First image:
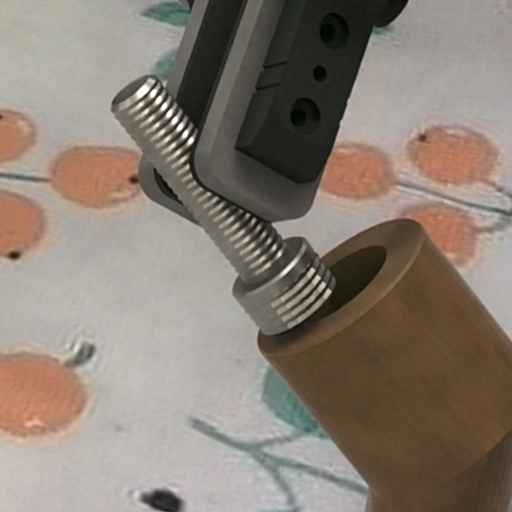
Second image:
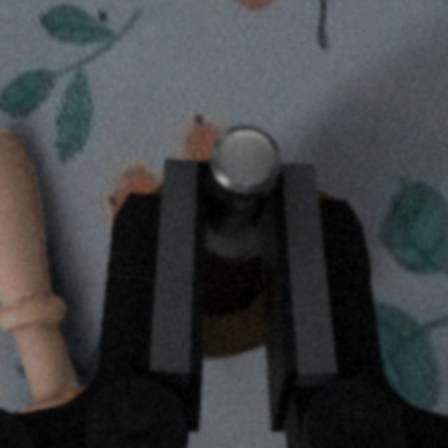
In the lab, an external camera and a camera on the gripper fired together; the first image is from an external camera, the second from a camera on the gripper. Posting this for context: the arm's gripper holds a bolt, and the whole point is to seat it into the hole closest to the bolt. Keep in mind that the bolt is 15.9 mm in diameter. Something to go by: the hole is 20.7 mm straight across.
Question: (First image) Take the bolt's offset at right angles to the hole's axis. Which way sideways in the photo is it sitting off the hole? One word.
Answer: left
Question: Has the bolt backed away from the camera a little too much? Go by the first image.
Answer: No
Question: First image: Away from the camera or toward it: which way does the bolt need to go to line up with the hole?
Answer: away
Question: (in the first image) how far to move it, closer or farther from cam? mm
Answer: farther, 2 mm
